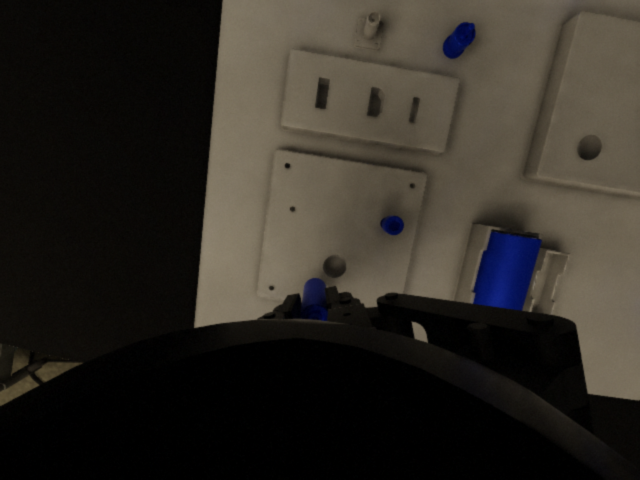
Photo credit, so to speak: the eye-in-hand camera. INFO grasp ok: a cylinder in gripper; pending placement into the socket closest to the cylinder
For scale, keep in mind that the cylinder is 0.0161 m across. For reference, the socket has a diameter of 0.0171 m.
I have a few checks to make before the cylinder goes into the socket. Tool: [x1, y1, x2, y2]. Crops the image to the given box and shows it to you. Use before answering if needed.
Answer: [270, 240, 370, 340]
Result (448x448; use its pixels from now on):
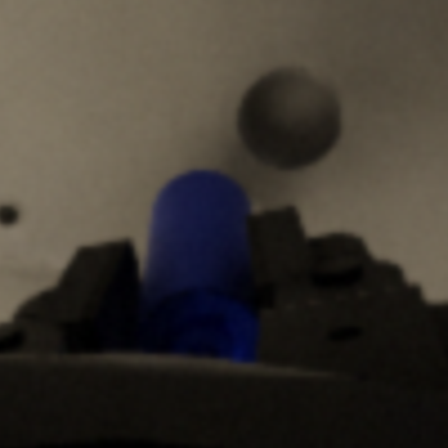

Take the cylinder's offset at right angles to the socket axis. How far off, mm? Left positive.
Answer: 16.2 mm

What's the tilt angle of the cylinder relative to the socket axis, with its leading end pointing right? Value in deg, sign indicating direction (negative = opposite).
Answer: 0

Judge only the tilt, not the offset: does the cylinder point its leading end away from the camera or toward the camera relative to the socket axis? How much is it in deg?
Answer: Away, 1 degree

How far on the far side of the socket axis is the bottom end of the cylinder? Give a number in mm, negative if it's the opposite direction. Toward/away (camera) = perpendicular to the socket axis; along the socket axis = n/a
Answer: +11.1
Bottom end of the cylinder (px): [202, 218]
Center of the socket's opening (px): [290, 119]
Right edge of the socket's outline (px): [341, 113]
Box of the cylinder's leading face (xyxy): [151, 169, 252, 267]
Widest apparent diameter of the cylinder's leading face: 102 px
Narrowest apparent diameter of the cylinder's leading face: 97 px
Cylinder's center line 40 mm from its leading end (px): [202, 322]
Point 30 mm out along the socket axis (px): [305, 172]
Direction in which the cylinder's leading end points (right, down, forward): [-0.02, -0.14, 0.99]

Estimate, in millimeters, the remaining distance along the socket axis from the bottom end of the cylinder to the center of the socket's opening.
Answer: Hard to tell from this far: about 0 to 15 mm. A closer look would help.
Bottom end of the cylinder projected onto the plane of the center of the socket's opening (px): [202, 193]
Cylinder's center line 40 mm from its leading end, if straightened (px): [200, 326]
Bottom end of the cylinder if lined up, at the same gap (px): [295, 138]
